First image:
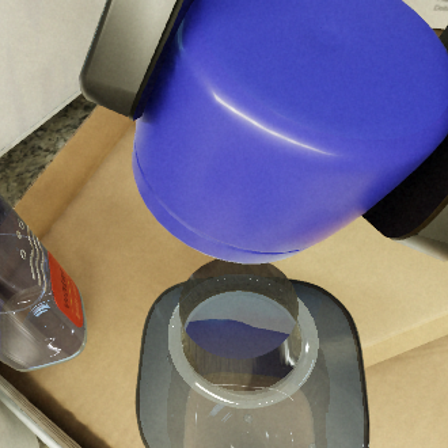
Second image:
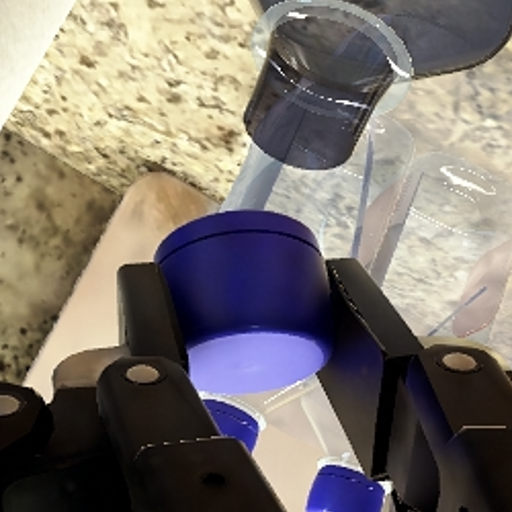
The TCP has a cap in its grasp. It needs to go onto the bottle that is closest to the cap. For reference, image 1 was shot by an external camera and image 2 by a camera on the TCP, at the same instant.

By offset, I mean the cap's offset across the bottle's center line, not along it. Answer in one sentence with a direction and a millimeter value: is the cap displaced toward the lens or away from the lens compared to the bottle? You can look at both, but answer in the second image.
It is displaced 6 mm toward the lens.
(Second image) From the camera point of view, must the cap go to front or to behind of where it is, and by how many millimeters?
To behind, 6 mm
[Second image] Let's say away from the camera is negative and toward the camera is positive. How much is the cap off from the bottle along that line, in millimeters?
+6 mm
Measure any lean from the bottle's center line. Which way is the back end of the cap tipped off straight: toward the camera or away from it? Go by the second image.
The back end is tipped toward the camera.
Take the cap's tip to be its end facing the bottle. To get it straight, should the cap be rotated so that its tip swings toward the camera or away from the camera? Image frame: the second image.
Toward the camera
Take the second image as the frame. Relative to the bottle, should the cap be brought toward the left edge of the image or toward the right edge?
It should be brought toward the right edge.
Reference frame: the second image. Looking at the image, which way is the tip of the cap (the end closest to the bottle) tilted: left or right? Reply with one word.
left
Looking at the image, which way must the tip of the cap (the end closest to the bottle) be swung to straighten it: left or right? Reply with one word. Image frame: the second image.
right
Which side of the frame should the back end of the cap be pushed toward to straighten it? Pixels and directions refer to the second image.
Left
